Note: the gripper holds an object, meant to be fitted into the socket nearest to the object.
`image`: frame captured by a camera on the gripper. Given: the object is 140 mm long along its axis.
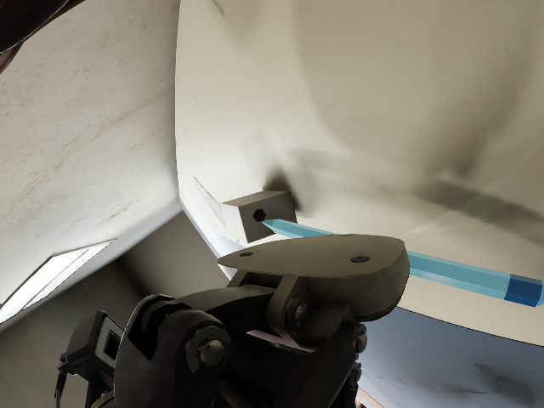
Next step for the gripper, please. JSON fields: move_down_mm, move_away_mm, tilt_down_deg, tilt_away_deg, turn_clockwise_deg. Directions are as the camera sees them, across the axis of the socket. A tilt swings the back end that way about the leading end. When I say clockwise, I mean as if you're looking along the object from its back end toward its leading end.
{"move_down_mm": -3.1, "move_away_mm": 1.8, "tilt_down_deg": 0, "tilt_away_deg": -13, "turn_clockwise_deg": 0}

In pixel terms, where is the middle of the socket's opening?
(259, 215)

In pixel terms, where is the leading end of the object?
(262, 221)

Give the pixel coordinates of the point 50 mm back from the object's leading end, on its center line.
(326, 239)

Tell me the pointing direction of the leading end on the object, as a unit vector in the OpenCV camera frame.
[-0.59, -0.11, 0.80]

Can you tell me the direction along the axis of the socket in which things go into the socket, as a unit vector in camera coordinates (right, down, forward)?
[-0.41, -0.05, 0.91]

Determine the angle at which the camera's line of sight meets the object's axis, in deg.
36°

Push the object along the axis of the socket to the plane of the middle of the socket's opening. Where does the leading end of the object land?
(255, 219)

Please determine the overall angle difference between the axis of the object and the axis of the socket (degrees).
13°
